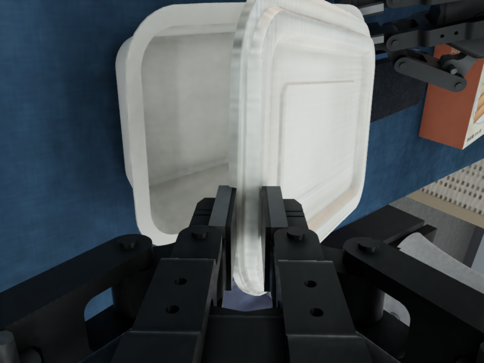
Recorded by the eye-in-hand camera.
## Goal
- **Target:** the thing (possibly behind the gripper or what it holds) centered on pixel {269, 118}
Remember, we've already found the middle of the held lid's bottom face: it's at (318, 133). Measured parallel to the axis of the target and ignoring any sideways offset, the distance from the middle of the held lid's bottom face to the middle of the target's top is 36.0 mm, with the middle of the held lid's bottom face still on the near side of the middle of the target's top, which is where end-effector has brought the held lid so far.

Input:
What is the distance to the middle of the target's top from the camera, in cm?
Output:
25.6 cm

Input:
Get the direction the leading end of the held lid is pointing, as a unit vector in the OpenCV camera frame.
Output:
[-0.87, -0.14, 0.47]

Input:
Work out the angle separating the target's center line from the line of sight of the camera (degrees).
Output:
49.4°

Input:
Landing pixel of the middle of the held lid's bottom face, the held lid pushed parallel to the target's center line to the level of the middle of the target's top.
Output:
(270, 116)

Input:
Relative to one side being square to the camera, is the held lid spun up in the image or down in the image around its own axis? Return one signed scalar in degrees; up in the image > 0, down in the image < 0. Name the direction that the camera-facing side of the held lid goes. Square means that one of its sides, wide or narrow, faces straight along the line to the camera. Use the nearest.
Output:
-8.2

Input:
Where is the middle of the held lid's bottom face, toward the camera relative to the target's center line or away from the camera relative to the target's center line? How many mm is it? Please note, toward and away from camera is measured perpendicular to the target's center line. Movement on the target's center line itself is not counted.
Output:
Away, 0.5 mm

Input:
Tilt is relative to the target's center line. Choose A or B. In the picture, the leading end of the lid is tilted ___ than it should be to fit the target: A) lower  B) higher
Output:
A

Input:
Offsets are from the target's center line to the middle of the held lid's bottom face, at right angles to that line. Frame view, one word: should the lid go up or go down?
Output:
down

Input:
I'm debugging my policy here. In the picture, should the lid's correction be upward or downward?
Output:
Downward

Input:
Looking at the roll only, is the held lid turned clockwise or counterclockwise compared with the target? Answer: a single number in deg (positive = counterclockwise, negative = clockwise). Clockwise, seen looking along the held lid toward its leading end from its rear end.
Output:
-8.3

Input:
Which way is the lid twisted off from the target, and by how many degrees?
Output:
Clockwise, 8.3°

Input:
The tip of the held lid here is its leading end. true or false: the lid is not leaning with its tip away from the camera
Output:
true

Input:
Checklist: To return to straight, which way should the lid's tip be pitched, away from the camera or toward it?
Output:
The tip should be pitched 14.2° away from the camera.
